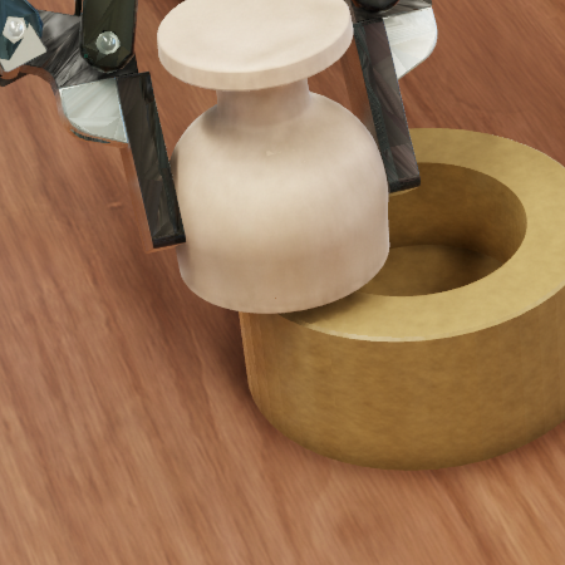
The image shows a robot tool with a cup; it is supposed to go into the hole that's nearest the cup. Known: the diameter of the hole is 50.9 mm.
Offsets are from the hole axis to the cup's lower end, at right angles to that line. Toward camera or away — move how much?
9 mm away from the camera.
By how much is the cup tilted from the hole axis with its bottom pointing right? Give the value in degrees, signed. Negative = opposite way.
1
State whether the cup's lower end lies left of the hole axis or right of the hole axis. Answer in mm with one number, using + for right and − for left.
-28
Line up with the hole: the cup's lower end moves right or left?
Right
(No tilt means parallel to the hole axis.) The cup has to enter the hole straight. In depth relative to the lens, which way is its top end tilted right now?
Away from the lens
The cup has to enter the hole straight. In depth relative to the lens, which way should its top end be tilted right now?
Toward the lens
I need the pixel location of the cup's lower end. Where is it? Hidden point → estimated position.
(284, 255)
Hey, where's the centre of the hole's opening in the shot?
(411, 227)
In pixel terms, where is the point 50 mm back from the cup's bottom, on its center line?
(257, 55)
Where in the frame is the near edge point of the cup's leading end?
(288, 313)
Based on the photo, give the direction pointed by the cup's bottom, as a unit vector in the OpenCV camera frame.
[0.11, 0.83, 0.54]
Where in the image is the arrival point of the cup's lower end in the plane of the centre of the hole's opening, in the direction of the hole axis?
(285, 264)
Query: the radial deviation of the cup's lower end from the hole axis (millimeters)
30 mm
